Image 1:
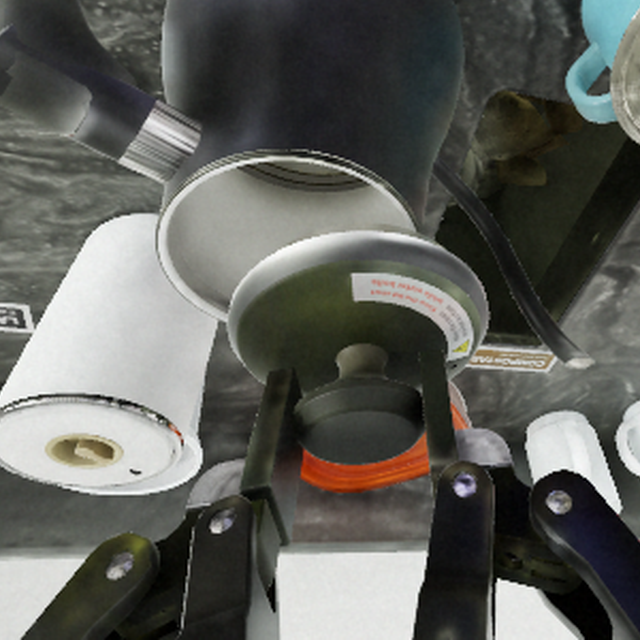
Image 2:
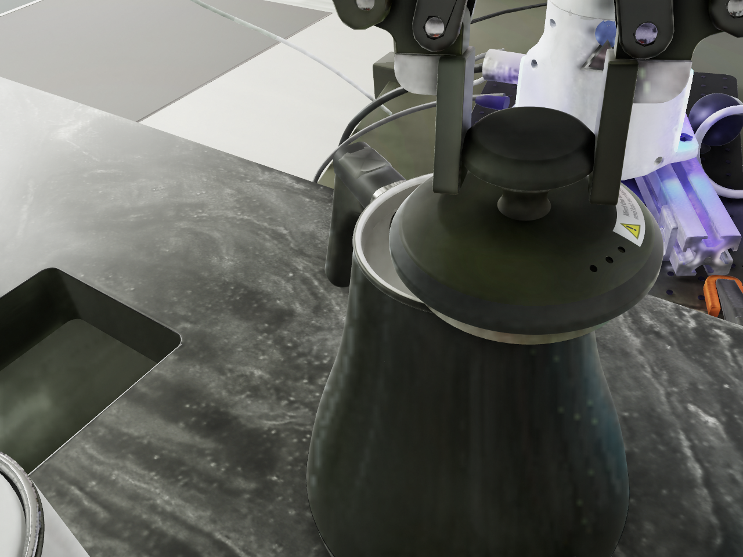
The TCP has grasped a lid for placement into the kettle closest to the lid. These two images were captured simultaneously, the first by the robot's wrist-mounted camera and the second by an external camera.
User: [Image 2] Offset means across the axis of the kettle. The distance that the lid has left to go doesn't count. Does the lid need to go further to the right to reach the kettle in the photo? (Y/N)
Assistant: N
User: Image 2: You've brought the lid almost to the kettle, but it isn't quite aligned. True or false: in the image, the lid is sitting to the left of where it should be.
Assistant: False
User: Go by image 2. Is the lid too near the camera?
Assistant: Yes
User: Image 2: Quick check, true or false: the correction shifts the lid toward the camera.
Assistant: False
